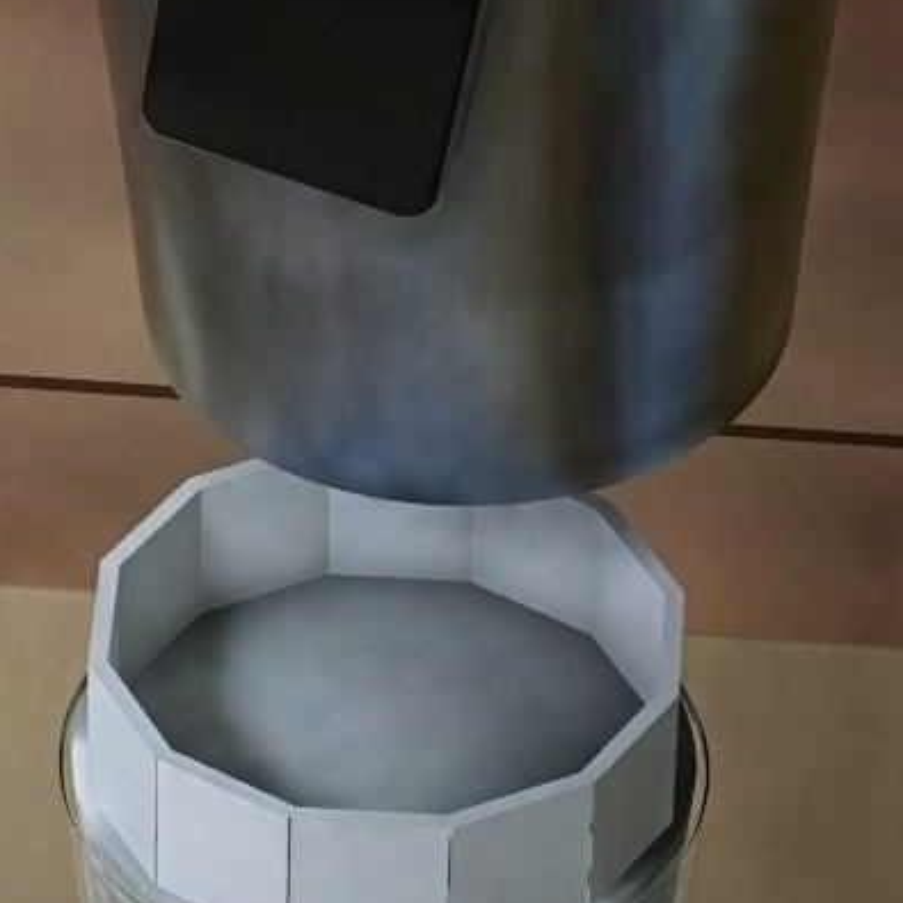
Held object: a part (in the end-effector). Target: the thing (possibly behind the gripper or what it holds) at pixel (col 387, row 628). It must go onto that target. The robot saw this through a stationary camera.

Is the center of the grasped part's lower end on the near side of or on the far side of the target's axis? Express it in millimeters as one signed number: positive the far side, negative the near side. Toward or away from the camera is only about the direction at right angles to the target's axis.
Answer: +22.7
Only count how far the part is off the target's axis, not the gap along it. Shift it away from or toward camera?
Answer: Toward
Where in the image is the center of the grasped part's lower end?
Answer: (467, 299)
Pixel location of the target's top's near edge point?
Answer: (380, 831)
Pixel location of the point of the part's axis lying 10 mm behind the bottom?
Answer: (467, 192)
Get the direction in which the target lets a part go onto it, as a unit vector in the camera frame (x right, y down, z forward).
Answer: [0.01, 0.77, 0.63]
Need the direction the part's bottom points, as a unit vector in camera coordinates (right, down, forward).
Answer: [0.04, 0.77, 0.63]
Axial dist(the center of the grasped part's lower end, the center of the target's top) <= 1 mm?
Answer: No
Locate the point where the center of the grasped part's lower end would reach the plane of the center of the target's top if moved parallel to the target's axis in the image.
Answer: (463, 430)
